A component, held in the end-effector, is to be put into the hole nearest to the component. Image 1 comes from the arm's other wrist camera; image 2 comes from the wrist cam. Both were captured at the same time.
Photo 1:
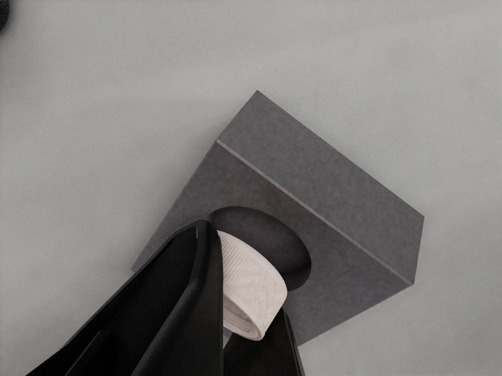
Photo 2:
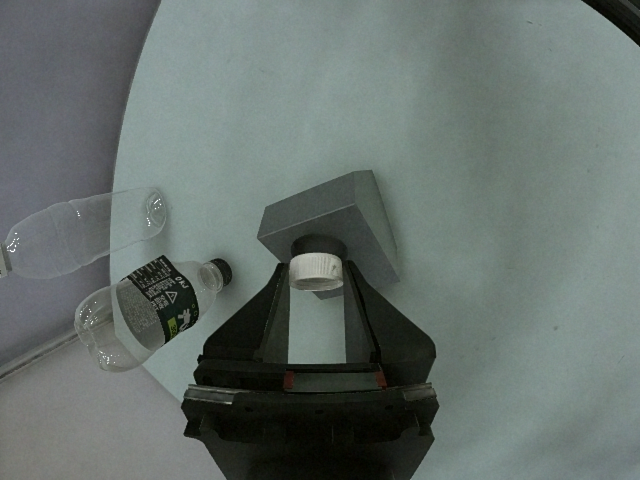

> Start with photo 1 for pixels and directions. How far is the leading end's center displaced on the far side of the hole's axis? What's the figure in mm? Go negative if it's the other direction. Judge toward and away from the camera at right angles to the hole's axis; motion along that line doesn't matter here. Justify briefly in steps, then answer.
Photo 1: leading end at [244, 263], hole at [254, 252]
Photo 2: leading end at [315, 260], hole at [319, 253]
Let g be the gap along the axis, d the offset away from photo 1's camera, and s the offset to the right in photo 1
s ≈ -1.0 mm
In photo 1 it looks 4.0 mm out along the axis: 0.79 g + 0.62 d = 4.0
In photo 2 it looks -1.6 mm across the axis (right is positive): 0.69 d + 0.72 s = -1.6
Solving: g = 6.1 mm, d = -1.3 mm
So: -1.3
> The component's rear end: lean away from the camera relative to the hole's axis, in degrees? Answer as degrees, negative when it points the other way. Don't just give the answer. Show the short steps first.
Leading end at [244, 263]
10 mm back along its center line: [222, 292]
If it were straight, that would be at [229, 290]
The difference has a component of 6.1 px away from the camera
At about 2.1 px/mm, that's 6.1 / 2.1 = 2.9 mm
Its rear end leans asin(2.9 / 10) = 17° that way, so its leading end points towards the camera
So: 17
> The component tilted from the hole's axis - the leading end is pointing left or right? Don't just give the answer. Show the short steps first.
Leading end at [244, 263]
10 mm back along its center line: [222, 292]
If it were straight, that would be at [229, 290]
The difference has a component of 5.0 px left
At about 3.84 px/mm, that's 5.0 / 3.84 = 1.3 mm
Its rear end leans asin(1.3 / 10) = 7° that way, so its leading end points right
So: Right
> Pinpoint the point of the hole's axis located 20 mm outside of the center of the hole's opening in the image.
[224, 307]
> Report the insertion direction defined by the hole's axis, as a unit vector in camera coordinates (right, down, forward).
[0.38, -0.60, 0.71]
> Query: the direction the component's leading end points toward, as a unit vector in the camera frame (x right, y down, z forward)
[0.56, -0.69, 0.46]
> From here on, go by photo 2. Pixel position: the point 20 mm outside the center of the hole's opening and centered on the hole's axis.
[316, 282]
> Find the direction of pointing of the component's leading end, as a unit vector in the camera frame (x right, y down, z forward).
[-0.02, -0.92, 0.40]
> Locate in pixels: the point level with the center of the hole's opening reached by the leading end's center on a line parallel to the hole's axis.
[316, 252]
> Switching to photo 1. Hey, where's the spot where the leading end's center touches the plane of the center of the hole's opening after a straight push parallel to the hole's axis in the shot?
[252, 248]
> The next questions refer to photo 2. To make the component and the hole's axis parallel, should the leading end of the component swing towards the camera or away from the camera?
Away
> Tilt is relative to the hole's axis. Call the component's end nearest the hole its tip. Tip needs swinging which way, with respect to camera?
Away from the camera.
